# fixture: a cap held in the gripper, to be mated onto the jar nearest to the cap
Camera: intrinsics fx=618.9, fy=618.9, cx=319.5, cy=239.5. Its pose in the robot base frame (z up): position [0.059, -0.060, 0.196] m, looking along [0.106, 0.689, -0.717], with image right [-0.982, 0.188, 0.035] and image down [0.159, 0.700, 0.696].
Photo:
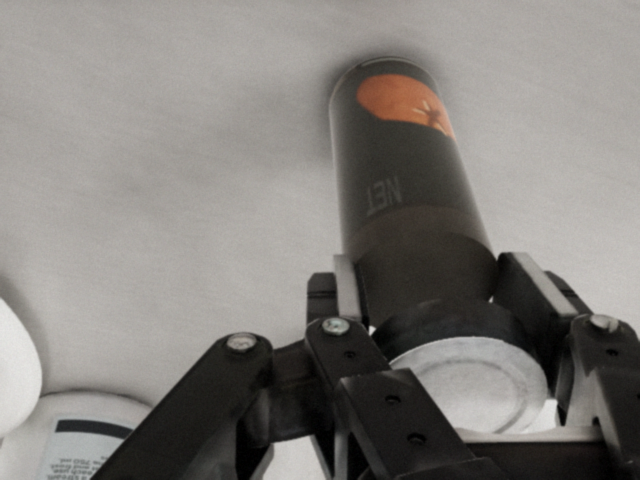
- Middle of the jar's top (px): x=421, y=286
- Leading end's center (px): x=444, y=360
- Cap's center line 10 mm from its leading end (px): x=452, y=394
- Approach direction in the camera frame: [-0.04, -0.70, 0.72]
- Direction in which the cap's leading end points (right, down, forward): [-0.04, -0.60, 0.80]
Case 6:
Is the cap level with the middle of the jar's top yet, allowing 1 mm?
No
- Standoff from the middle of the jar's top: 22.2 mm
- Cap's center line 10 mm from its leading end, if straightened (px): x=452, y=397
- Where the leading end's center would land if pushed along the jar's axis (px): x=428, y=290
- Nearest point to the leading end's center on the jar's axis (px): x=435, y=357
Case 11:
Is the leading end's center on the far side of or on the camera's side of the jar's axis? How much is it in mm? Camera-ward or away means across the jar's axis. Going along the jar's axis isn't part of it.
Far side, 1.9 mm
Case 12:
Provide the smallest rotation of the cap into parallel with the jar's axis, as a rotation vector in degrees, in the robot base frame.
[-7, 1, 0]
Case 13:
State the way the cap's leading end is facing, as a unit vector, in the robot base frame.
[0.02, 0.12, -0.99]
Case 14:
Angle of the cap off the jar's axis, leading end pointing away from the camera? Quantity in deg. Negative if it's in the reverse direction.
7
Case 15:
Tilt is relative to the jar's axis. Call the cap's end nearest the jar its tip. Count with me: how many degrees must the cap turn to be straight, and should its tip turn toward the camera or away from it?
7 degrees, toward the camera.
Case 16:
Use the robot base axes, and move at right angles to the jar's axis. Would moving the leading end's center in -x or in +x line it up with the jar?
+x
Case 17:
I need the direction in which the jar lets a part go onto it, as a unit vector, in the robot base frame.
[0.00, 0.00, -1.00]
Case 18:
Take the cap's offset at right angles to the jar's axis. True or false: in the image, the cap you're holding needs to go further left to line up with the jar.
True
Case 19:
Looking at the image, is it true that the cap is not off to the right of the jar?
No
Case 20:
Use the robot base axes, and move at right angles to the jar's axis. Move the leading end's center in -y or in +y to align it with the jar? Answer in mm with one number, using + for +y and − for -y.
-1.8
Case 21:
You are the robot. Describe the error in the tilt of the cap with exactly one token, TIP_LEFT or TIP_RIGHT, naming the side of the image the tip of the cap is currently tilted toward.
TIP_LEFT
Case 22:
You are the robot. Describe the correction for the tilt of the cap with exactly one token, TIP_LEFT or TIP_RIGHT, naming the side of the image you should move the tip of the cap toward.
TIP_RIGHT
